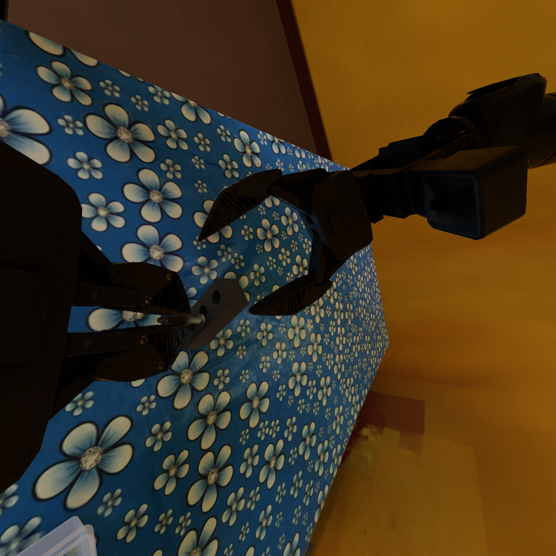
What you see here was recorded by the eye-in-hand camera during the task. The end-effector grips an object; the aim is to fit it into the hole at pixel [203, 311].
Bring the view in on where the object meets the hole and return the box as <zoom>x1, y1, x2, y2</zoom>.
<zoom>130, 270, 230, 370</zoom>
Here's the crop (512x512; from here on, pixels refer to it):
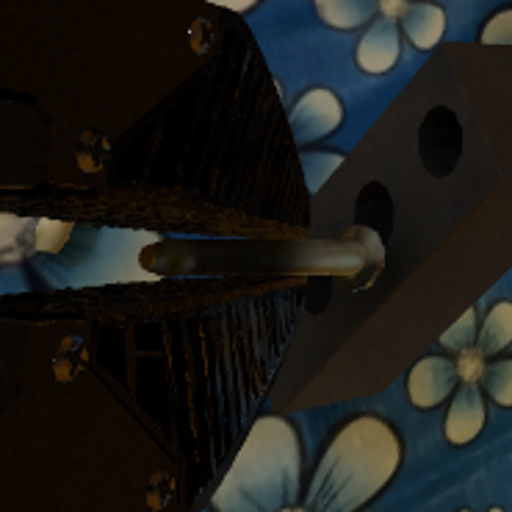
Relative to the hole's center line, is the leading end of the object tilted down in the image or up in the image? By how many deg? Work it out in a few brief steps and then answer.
Leading end at (367, 257)
30 mm back along its center line: (231, 257)
If it were straight, that would be at (203, 276)
The difference has a component of 16.1 px up in the image
At about 6.38 px/mm, that's 16.1 / 6.38 = 2.5 mm
Its back end leans asin(2.5 / 30) = 5° that way, so its leading end points down in the image
Final answer: Down, 5 deg
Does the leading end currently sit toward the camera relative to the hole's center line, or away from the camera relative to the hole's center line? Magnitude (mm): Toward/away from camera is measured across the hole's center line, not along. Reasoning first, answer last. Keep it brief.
Leading end at (367, 257), hole at (373, 215)
Gap along the axis ≈ 6.6 mm
Pushed straight in, it lands at (399, 253)
Its miss has a component of 23.0 px toward the camera
Scale that way ≈ 3.14 px/mm
Offset = 23.0 / 3.14 = 7.3 mm
Final answer: Toward, 7.3 mm
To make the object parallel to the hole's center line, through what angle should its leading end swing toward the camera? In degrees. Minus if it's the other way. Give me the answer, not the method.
14
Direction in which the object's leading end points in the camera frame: [0.42, 0.16, 0.89]
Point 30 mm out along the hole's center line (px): (219, 228)
